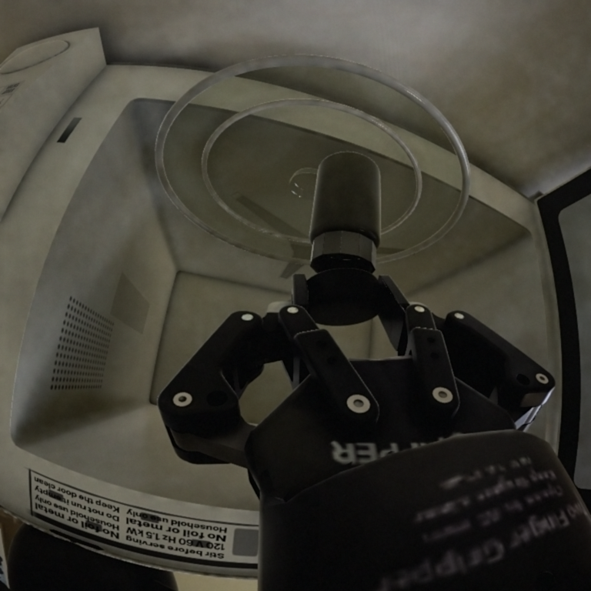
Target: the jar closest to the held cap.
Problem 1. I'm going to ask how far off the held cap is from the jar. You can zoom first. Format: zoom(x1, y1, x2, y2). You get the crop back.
zoom(300, 240, 410, 350)
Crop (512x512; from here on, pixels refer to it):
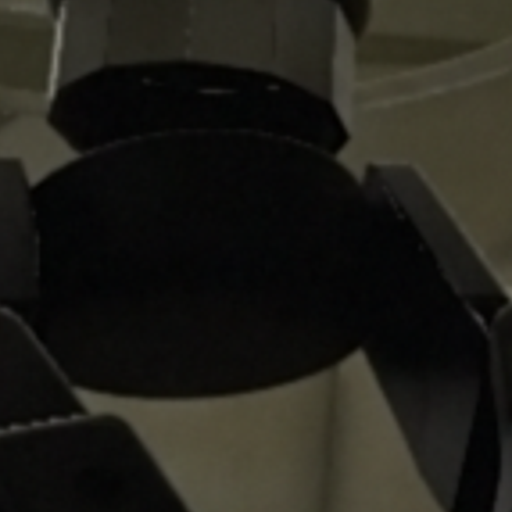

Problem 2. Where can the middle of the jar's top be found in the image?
x=197, y=129

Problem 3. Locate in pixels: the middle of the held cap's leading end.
x=190, y=212

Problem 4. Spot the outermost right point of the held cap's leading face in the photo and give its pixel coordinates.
x=363, y=204

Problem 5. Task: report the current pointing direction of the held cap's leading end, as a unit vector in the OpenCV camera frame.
[0.00, -0.90, 0.43]

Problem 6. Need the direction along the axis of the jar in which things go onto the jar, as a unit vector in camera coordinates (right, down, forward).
[0.13, -0.94, 0.31]

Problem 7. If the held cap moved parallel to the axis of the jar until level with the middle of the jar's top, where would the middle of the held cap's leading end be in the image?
x=196, y=142

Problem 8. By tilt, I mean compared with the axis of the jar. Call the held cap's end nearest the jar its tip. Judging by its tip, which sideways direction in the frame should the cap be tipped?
Right

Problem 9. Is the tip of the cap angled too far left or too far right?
Too far left

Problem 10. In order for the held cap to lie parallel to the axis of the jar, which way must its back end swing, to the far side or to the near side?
far side

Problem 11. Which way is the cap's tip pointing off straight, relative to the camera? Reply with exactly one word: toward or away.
away

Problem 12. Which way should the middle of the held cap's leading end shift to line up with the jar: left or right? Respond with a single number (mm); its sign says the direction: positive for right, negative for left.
0.0

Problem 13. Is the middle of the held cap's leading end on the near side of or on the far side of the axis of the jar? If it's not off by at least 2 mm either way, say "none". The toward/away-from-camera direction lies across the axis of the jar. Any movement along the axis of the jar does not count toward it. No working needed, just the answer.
far side
